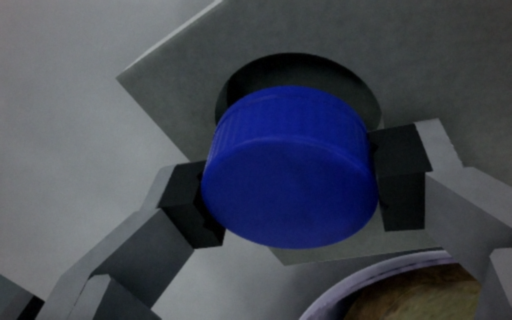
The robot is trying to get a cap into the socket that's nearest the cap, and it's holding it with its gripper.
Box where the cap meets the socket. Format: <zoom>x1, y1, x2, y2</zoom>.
<zoom>140, 0, 450, 310</zoom>
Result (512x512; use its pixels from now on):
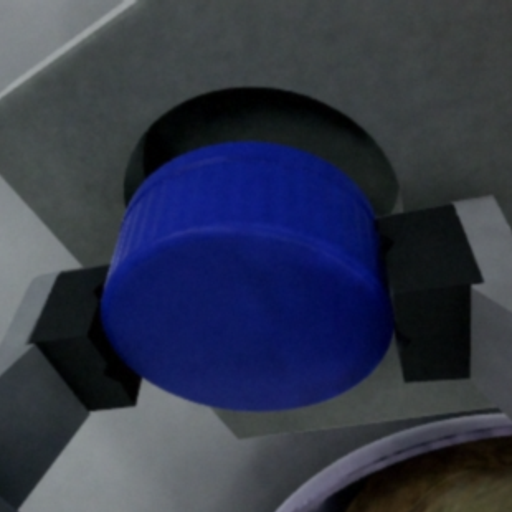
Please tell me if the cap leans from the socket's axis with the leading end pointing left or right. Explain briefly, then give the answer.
Leading end at [247, 251]
10 mm back along its center line: [243, 296]
If it were straight, that would be at [235, 294]
The difference has a component of 8.3 px right
At about 6.84 px/mm, that's 8.3 / 6.84 = 1.2 mm
Its rear end leans asin(1.2 / 10) = 7° that way, so its leading end points left
Final answer: Left
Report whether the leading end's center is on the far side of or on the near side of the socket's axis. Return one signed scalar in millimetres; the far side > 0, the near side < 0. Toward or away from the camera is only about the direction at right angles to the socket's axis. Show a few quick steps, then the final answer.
Leading end at [247, 251], socket at [254, 219]
Gap along the axis ≈ 4.8 mm
Pushed straight in, it lands at [252, 232]
Its miss has a component of 13.5 px to the far side
Scale that way ≈ 4.79 px/mm
Offset = 13.5 / 4.79 = 2.8 mm
Final answer: 2.8
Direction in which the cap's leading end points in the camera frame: [0.13, -0.69, 0.72]
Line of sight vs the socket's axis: 37°
